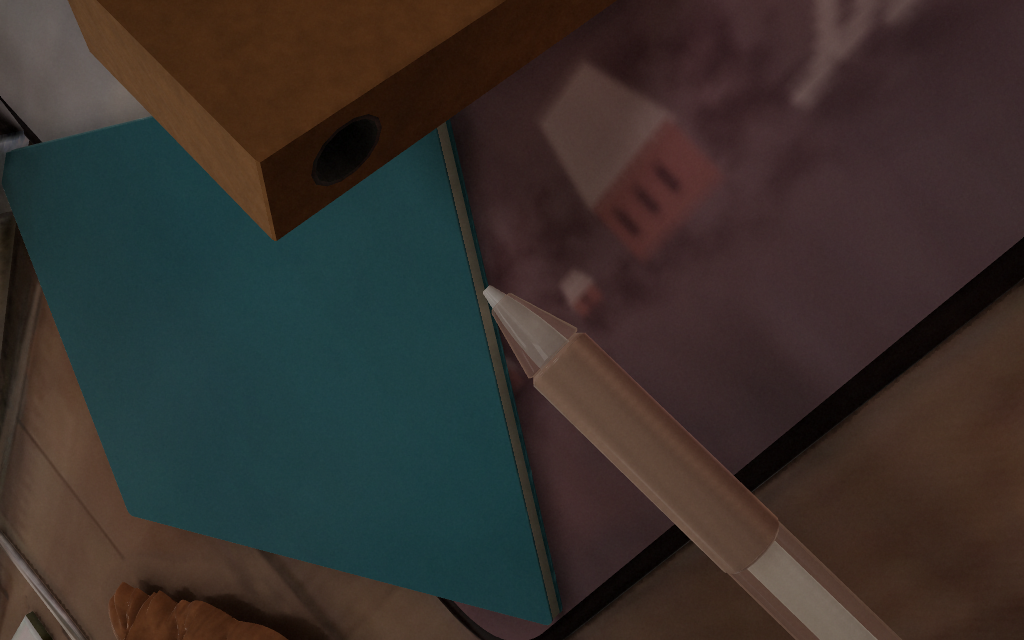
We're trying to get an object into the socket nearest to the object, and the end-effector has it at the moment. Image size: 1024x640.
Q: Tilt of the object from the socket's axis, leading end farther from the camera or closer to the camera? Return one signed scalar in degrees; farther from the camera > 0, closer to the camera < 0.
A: -7
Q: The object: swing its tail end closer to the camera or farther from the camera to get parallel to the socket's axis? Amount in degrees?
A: closer, 7°
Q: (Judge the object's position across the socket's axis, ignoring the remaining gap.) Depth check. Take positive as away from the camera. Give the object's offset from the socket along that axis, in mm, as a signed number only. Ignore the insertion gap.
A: +2.9
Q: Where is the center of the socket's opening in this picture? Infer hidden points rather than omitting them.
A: (347, 151)
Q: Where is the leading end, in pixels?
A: (486, 288)
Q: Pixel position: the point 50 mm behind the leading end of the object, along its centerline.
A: (748, 542)
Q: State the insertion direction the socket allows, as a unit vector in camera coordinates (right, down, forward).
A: [-0.70, -0.68, 0.21]
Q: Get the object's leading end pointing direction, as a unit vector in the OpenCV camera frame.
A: [-0.72, -0.69, 0.08]
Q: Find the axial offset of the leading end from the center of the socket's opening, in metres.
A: 0.0285 m
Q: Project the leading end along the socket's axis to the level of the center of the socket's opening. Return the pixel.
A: (352, 158)
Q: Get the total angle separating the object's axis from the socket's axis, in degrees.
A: 7°
